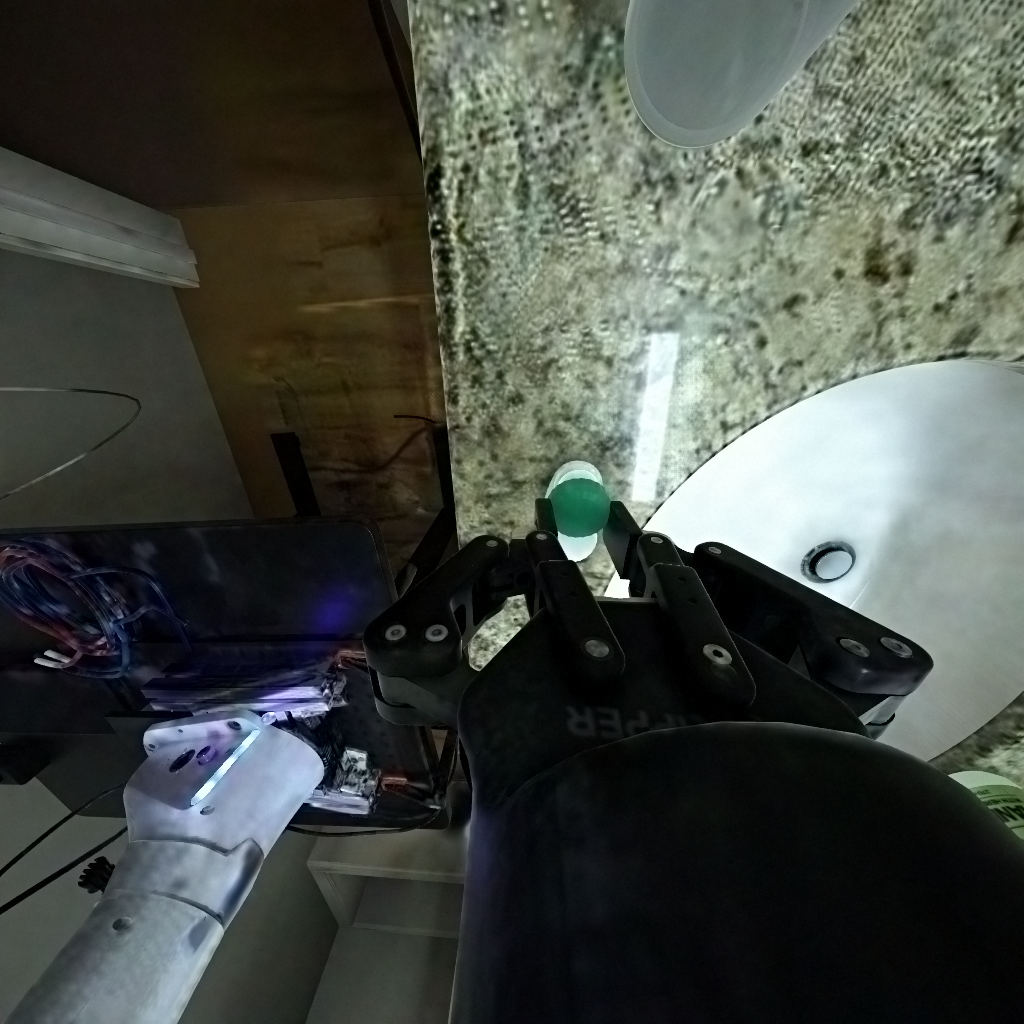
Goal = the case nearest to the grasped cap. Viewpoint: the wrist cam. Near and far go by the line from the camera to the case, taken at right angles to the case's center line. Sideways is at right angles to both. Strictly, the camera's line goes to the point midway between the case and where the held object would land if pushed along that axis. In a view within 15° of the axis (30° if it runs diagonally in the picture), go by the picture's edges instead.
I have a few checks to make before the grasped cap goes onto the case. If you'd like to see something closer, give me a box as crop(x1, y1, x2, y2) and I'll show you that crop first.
crop(510, 460, 640, 590)
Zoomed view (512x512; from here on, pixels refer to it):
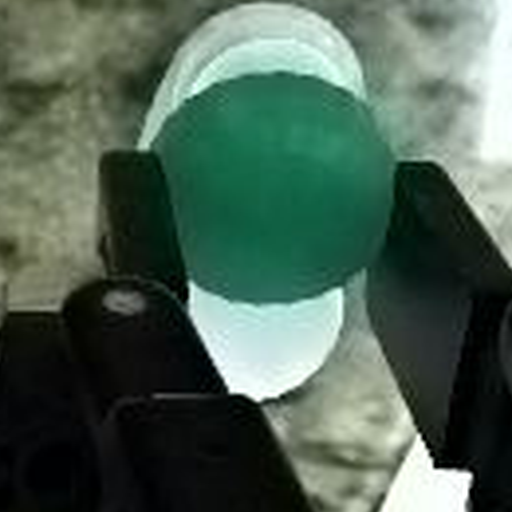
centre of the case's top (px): (268, 118)
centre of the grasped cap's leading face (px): (267, 175)
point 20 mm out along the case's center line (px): (286, 170)
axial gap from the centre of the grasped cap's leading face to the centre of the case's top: 24 mm
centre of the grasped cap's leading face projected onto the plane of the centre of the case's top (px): (248, 113)
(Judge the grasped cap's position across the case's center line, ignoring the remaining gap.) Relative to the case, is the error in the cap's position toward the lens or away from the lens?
Toward the lens
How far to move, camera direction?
2 mm away from the camera.
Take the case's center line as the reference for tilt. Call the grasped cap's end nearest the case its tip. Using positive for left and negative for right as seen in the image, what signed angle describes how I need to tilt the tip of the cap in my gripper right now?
6°
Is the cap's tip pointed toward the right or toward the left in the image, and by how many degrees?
Toward the right, 6°
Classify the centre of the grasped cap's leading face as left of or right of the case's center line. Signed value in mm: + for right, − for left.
-2
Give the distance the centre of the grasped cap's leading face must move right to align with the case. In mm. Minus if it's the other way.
2
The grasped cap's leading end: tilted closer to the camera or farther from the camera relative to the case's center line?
closer
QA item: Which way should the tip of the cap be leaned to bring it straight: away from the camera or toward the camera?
The tip should be leaned 13° away from the camera.
